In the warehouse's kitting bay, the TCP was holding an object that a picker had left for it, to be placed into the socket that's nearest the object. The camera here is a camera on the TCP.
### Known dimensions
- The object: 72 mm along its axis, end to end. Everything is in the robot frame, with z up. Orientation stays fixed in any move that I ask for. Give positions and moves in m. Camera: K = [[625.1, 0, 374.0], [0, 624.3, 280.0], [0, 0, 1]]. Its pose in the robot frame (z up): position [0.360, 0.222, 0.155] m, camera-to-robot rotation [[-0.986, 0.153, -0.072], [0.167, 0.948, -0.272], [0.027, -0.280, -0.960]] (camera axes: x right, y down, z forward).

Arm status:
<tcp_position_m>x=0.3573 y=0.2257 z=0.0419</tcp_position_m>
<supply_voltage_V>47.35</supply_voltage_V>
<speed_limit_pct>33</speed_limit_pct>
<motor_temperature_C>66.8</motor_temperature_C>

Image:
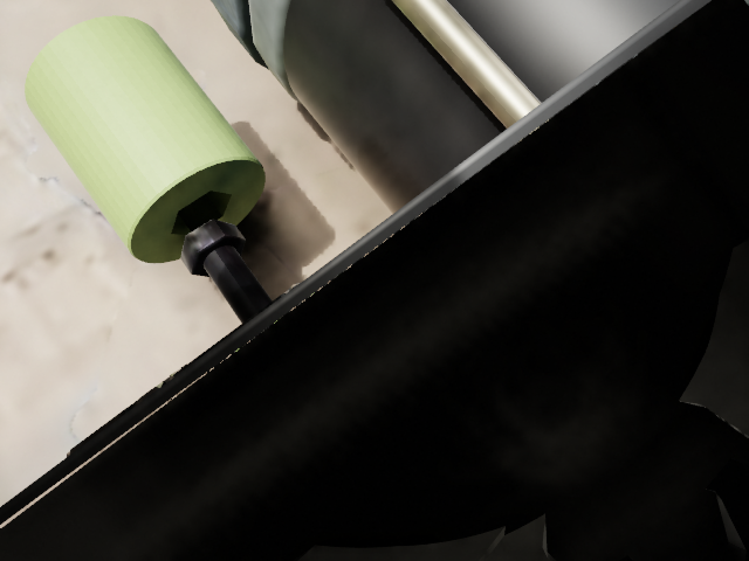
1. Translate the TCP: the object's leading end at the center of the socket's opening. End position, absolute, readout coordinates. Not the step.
x=0.3571 y=0.2213 z=0.0456
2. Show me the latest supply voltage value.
47.35 V
